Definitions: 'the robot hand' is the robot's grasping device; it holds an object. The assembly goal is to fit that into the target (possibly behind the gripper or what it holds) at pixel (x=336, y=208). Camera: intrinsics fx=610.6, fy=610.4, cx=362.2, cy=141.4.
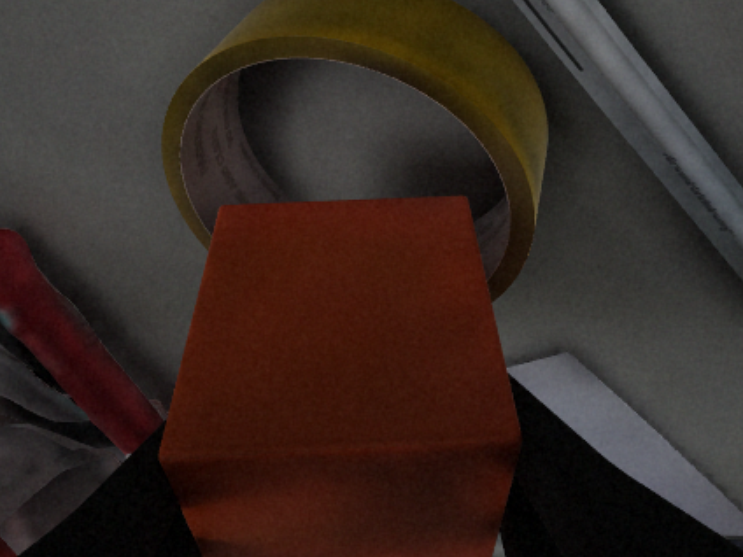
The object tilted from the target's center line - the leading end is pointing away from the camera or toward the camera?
Away
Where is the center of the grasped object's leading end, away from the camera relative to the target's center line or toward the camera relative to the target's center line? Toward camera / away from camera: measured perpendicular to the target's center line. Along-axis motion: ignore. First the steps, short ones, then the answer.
Leading end at [347, 283], target at [336, 208]
Gap along the axis ≈ 11.4 mm
Pushed straight in, it lands at [363, 246]
Its miss has a component of 23.0 px away from the camera
Scale that way ≈ 2.97 px/mm
Offset = 23.0 / 2.97 = 7.7 mm
Final answer: Away
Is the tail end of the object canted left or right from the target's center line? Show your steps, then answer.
Leading end at [347, 283]
30 mm back along its center line: [351, 414]
If it were straight, that would be at [295, 407]
The difference has a component of 52.9 px right
At about 5.59 px/mm, that's 52.9 / 5.59 = 9.5 mm
Its tail end leans asin(9.5 / 30) = 18° that way, so its leading end points left
Final answer: Right
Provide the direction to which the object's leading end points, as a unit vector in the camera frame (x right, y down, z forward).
[-0.04, -0.59, 0.80]
